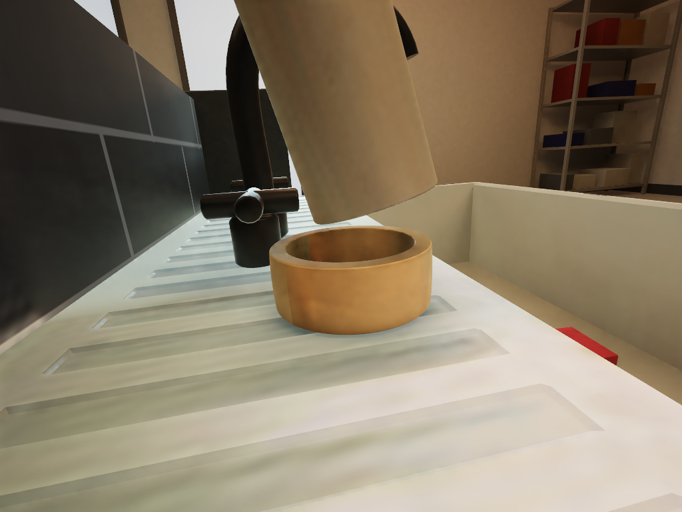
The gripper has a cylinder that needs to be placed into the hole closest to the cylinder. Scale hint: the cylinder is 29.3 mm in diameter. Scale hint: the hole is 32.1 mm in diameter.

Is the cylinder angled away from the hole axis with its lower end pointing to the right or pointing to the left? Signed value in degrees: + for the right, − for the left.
+15.2

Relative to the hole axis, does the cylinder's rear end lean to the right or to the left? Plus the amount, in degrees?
Left, 15.2°

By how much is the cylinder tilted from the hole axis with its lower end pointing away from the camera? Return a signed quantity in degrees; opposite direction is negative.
-1.0

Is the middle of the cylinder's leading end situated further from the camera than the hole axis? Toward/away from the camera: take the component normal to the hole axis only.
No

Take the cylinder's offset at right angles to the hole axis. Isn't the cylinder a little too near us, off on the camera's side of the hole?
Yes
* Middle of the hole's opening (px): [349, 241]
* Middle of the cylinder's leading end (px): [374, 202]
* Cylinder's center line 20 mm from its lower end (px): [347, 114]
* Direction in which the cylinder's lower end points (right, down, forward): [0.32, 0.91, 0.25]
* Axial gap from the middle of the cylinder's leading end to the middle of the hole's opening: 10 mm
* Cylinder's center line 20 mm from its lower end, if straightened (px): [371, 109]
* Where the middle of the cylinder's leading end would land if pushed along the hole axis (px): [375, 245]
